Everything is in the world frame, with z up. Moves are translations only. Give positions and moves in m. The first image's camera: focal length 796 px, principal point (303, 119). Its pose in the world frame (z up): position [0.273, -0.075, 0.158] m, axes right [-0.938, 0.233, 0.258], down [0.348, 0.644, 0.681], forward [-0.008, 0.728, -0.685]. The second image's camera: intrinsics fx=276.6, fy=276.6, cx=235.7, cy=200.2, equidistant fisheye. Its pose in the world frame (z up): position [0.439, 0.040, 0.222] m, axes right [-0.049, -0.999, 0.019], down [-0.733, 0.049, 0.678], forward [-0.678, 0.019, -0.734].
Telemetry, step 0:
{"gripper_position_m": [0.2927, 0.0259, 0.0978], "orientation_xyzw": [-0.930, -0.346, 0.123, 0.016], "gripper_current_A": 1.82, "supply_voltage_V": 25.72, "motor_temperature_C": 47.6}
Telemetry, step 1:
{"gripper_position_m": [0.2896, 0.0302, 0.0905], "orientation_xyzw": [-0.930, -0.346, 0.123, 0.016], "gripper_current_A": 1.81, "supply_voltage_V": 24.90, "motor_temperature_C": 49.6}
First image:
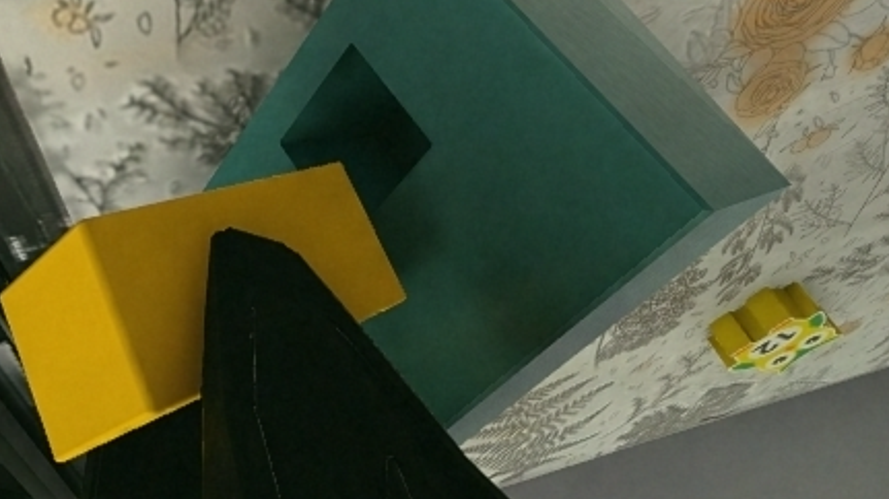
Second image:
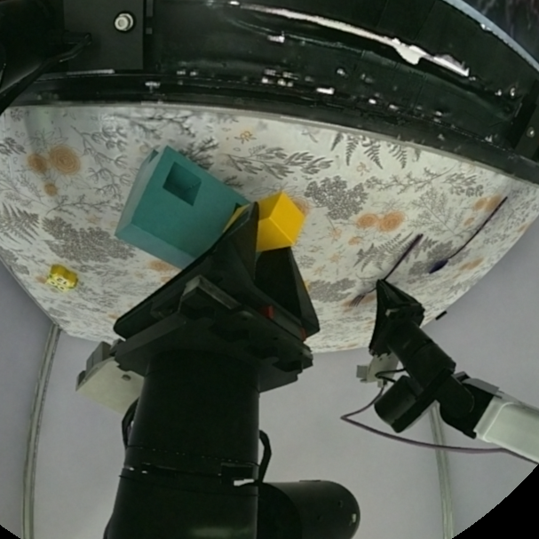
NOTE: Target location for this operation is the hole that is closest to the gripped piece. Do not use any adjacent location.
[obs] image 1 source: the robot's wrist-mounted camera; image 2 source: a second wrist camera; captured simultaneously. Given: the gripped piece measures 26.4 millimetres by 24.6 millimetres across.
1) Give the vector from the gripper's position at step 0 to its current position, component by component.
[-0.0031, 0.0043, -0.0073]
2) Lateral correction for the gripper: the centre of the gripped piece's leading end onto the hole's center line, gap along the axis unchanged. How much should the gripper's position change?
[-0.0033, -0.0111, -0.0156]
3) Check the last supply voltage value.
24.90 V
